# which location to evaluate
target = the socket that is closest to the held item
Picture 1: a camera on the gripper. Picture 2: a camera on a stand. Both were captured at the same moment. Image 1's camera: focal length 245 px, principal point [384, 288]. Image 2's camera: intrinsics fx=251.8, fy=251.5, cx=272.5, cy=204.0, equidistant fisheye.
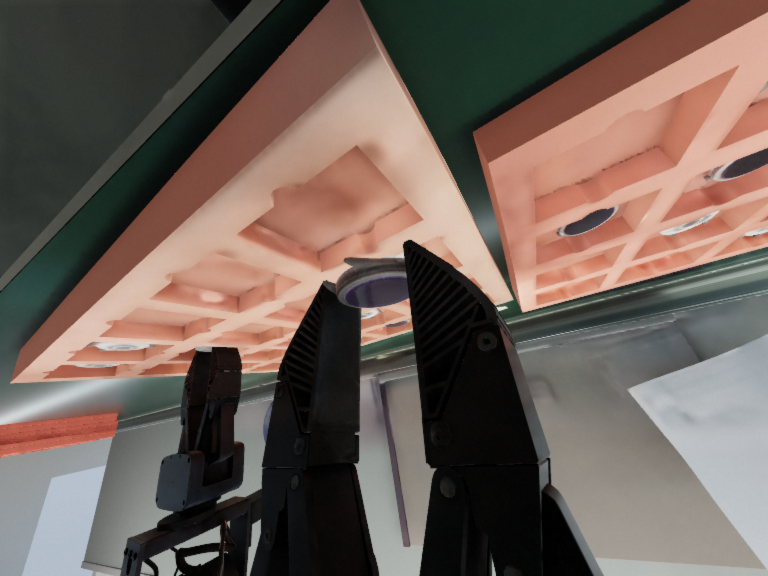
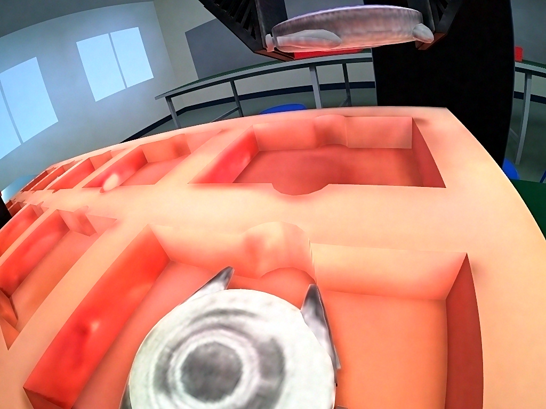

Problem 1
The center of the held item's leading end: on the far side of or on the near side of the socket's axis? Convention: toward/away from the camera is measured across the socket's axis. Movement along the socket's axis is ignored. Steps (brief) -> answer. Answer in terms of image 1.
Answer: Image 1: leading end at [379, 275], socket at [333, 228]
Image 2: leading end at [351, 48], socket at [316, 142]
Let g be the gap along the axis, d the offset away from image 1's camera, and s the offset to the right in image 1
s ≈ 19.6 mm
In image 1 it looks 23.0 mm out along the axis: 0.79 g + 0.62 d - 0.06 s = 23.0
In image 2 it looks 25.6 mm out along the axis: 0.93 g - 0.24 d - 0.28 s = 25.6
Solving: g = 32.7 mm, d = -2.7 mm
Answer: near side

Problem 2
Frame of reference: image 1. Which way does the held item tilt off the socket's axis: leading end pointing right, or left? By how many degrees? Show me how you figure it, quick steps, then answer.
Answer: Leading end at [379, 275]
10 mm back along its center line: [382, 294]
If it were straight, that would be at [382, 294]
The difference has a component of 0.0 px right
At about 2.14 px/mm, that's 0.0 / 2.14 = 0.0 mm
Its tail end leans asin(0.0 / 10) = 0° that way
Answer: 0°

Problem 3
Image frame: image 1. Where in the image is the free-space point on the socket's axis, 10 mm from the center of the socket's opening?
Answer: [334, 243]

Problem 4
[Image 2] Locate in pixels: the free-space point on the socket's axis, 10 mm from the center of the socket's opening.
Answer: [311, 116]

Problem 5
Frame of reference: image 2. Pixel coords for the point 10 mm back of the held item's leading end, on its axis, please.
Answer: [345, 15]

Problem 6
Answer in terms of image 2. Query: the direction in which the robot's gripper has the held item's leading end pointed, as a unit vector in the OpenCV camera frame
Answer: [0.22, 0.80, 0.55]

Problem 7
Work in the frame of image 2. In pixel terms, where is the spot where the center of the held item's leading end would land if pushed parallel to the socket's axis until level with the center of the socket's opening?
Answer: [363, 151]

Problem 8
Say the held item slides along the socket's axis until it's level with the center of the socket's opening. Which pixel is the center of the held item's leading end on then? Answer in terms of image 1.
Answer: [369, 220]
